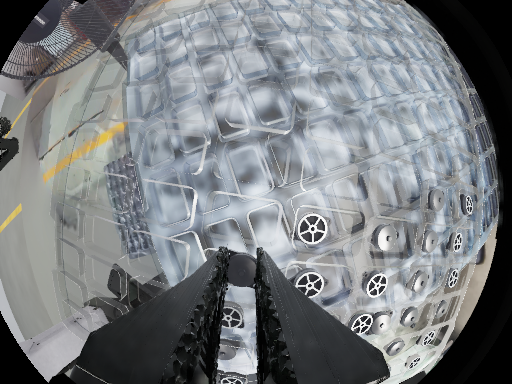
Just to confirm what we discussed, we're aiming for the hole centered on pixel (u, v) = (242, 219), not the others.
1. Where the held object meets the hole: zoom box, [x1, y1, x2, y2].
[150, 164, 370, 384]
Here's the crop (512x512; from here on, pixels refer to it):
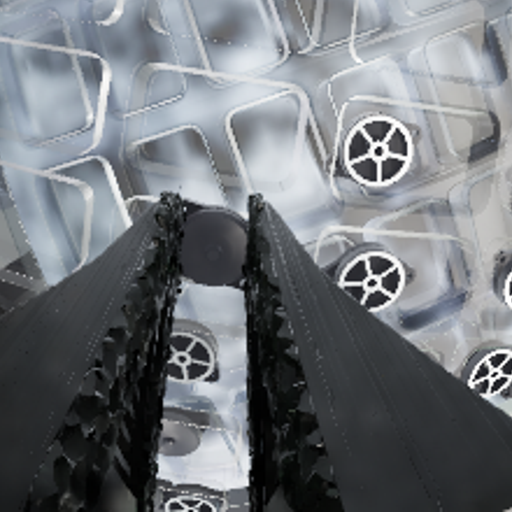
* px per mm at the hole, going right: 4.3
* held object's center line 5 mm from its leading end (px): (213, 249)
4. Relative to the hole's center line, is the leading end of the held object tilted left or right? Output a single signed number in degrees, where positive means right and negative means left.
-3.9
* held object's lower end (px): (214, 243)
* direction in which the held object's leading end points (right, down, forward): [-0.05, 0.09, 0.99]
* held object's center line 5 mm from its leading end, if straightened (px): (212, 250)
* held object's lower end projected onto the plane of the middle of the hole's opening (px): (214, 241)
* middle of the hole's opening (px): (214, 128)
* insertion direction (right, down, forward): [0.02, 0.07, 1.00]
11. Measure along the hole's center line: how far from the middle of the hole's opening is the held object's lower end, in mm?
Unclear from nearly end-on: probably 0 to 8 mm. A look from the side would help.
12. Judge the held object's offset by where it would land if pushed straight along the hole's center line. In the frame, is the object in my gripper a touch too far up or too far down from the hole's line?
down
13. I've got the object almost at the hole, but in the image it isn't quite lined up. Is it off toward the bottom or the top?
bottom
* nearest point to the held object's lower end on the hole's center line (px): (214, 128)
